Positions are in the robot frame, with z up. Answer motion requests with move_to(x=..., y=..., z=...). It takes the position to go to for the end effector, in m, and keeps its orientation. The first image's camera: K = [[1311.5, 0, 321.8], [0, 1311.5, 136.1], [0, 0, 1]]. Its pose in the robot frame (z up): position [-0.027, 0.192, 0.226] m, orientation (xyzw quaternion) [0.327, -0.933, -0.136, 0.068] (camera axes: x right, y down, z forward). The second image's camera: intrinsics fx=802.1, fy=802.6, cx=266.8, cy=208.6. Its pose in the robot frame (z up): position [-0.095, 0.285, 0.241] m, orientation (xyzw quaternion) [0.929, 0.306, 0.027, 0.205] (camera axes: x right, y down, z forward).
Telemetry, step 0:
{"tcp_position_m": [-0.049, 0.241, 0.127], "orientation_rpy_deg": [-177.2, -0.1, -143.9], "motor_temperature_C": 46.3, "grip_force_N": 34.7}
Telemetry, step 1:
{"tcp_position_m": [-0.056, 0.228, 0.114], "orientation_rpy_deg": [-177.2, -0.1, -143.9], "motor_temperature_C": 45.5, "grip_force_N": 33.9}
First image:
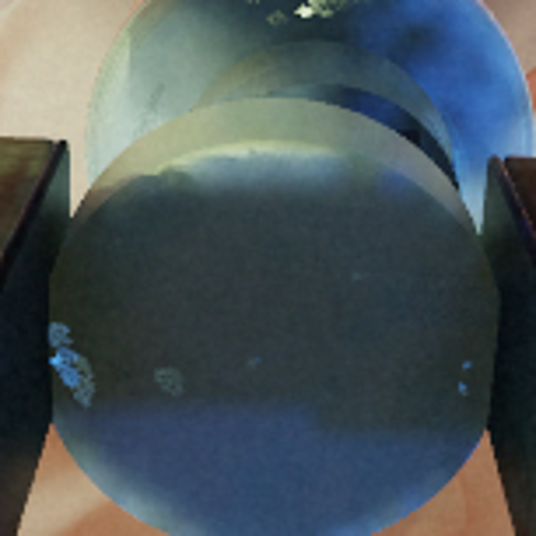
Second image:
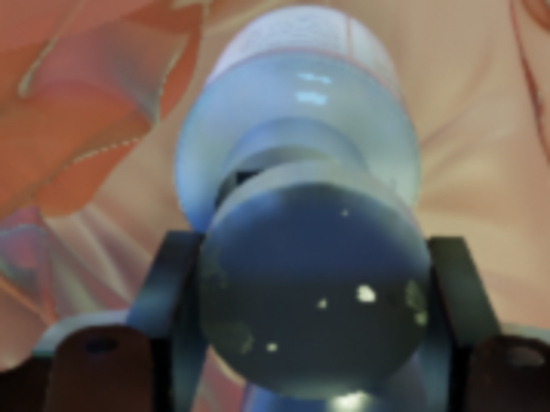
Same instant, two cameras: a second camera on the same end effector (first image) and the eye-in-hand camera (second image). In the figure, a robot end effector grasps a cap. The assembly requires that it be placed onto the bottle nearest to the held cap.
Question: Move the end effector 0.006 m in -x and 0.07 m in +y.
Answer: move_to(x=-0.062, y=0.298, z=0.114)

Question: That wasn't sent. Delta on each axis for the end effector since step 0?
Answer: [-0.007, -0.013, -0.013]
